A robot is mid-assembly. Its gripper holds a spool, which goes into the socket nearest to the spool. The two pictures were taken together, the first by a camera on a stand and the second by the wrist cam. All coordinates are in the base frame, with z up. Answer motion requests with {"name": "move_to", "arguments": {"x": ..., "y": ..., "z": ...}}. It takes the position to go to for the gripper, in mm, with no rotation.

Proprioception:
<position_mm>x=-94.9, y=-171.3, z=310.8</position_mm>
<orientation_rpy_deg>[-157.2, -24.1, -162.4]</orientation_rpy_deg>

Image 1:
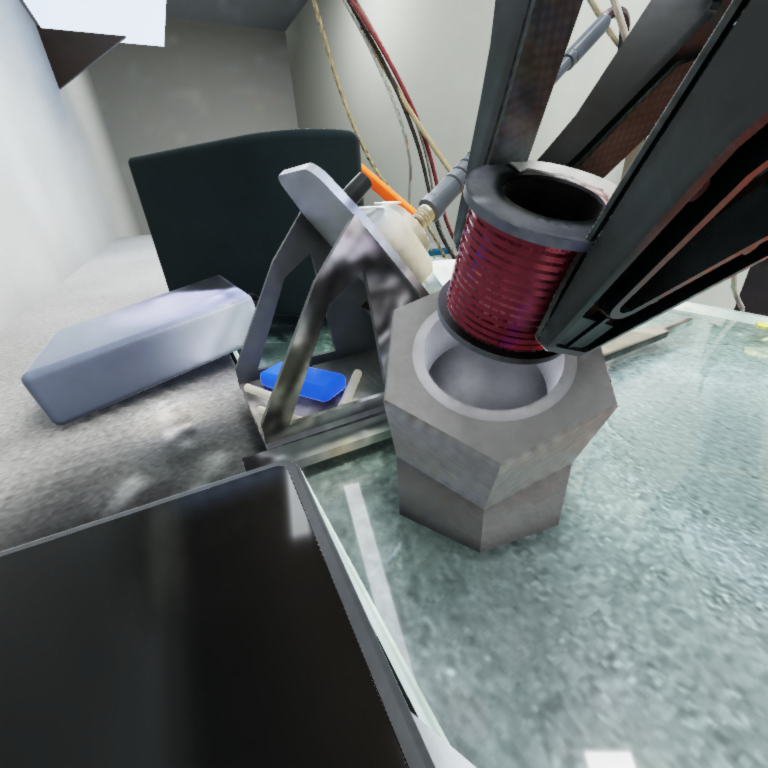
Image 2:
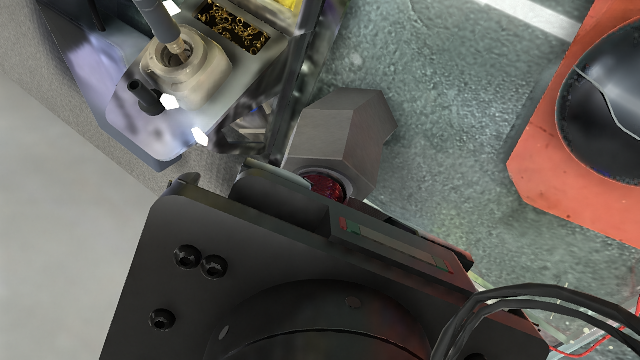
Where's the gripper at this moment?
x=-94.9, y=-171.3, z=310.8
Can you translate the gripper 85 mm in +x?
{"name": "move_to", "arguments": {"x": -9.9, "y": -171.3, "z": 310.8}}
